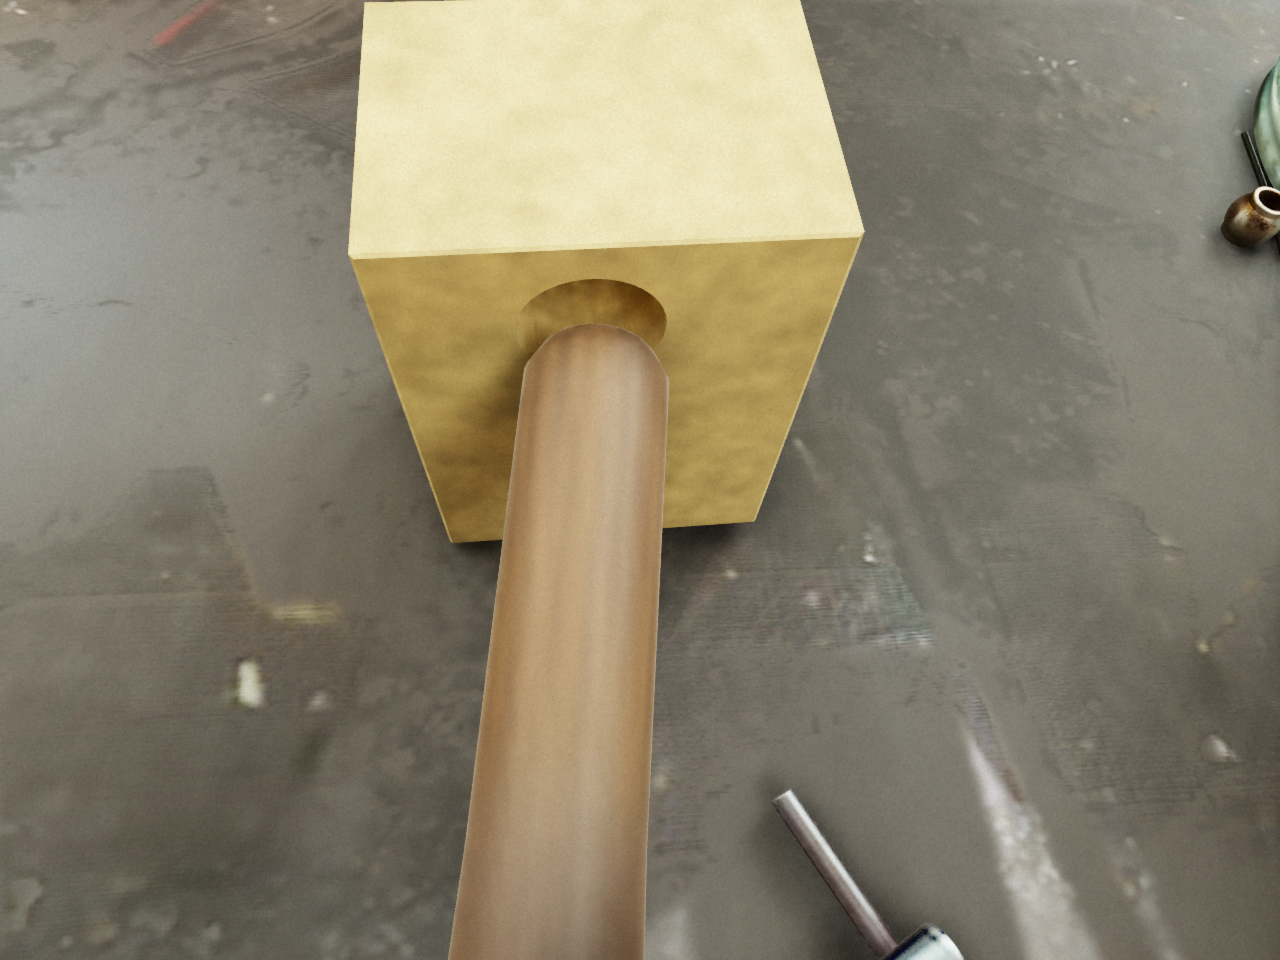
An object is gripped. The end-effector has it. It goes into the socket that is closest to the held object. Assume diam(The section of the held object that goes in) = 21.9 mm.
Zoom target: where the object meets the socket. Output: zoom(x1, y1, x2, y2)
zoom(330, 0, 1100, 770)
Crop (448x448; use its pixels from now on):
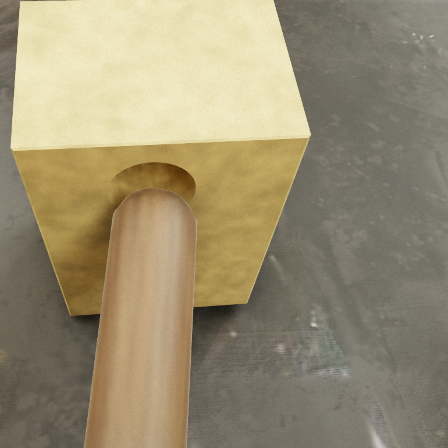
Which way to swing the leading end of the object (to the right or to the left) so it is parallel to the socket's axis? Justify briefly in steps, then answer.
Leading end at x=156, y=207
50 mm back along its center line: x=139, y=393
If it were straight, that would be at x=173, y=394
The difference has a component of 33.7 px to the left
At about 4.58 px/mm, that's 33.7 / 4.58 = 7.4 mm
Its back end leans asin(7.4 / 50) = 9° that way, so its leading end points to the right
Answer: Left
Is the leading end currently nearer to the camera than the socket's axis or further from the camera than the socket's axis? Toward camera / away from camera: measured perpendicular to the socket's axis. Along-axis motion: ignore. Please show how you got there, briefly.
Leading end at x=156, y=207, socket at x=152, y=191
Gap along the axis ≈ 2.1 mm
Pushed straight in, it lands at x=155, y=200
Its miss has a component of 9.6 px further from the camera
Scale that way ≈ 2.29 px/mm
Offset = 9.6 / 2.29 = 4.2 mm
Answer: Further
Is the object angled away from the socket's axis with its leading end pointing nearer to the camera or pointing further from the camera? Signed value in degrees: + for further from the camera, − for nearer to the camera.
+1
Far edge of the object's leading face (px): x=157, y=227
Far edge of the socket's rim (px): x=154, y=216
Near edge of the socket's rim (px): x=149, y=162
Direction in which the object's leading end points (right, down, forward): [0.05, -0.88, 0.48]
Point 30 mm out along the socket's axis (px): x=161, y=296
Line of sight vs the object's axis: 54°
